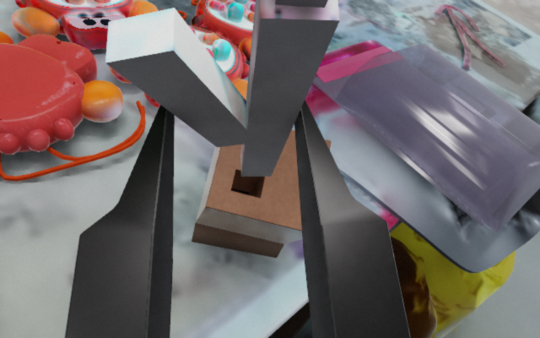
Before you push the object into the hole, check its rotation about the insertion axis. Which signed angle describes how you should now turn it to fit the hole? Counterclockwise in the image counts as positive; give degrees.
-13.9°
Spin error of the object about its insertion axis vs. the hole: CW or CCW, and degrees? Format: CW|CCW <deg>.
CCW 13.9
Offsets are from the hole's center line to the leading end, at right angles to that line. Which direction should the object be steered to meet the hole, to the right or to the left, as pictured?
It should be steered to the right.
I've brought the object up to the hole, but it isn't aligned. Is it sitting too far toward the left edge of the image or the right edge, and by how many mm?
The left edge, 4 mm
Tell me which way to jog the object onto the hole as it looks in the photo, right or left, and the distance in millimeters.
Right, 4 millimeters
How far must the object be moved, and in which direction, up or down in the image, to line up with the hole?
1 mm up
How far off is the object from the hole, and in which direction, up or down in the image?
1 mm down
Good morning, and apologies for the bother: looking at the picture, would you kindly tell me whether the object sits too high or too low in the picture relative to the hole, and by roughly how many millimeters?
Too low, by 1 mm
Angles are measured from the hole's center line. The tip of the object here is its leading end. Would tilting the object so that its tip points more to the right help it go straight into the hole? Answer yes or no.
no
